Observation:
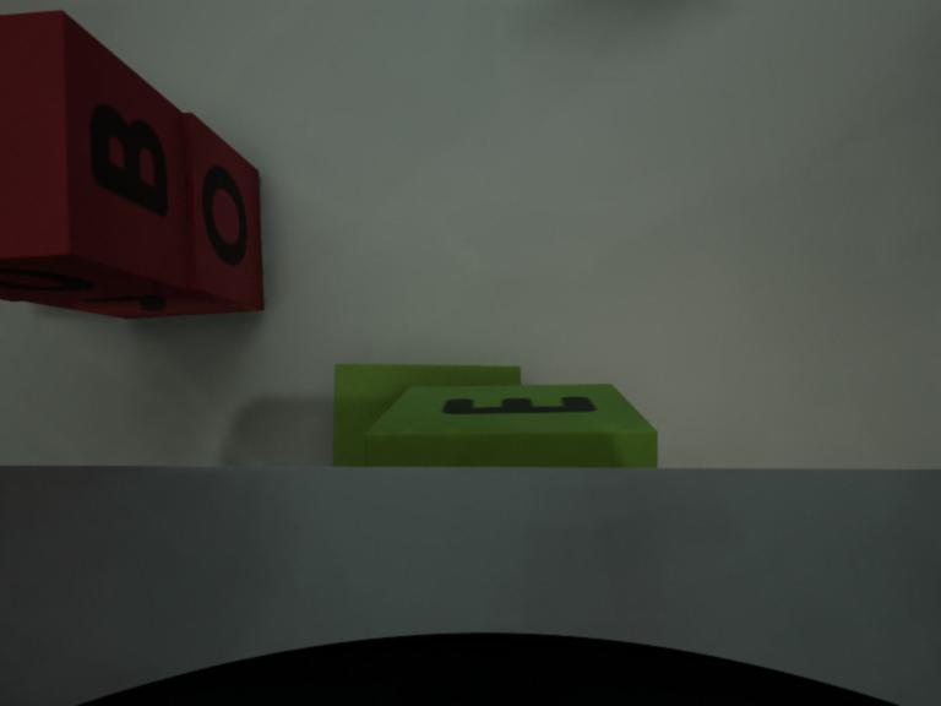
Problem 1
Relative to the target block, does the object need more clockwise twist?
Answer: Yes.

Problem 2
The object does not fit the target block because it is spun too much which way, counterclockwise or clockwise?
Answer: counterclockwise

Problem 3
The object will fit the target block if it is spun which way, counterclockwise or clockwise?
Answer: clockwise

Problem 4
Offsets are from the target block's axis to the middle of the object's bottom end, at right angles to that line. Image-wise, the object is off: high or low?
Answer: Low

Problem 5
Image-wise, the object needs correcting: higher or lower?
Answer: Higher

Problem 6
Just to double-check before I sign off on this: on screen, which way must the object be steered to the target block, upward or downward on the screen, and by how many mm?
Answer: Upward, 5.1 mm

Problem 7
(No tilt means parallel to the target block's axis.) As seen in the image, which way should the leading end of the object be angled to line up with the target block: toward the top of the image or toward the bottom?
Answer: bottom

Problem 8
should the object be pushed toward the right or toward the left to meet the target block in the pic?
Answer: toward the left

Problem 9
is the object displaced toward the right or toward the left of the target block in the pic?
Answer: toward the right

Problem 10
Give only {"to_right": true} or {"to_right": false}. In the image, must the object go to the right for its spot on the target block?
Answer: {"to_right": false}
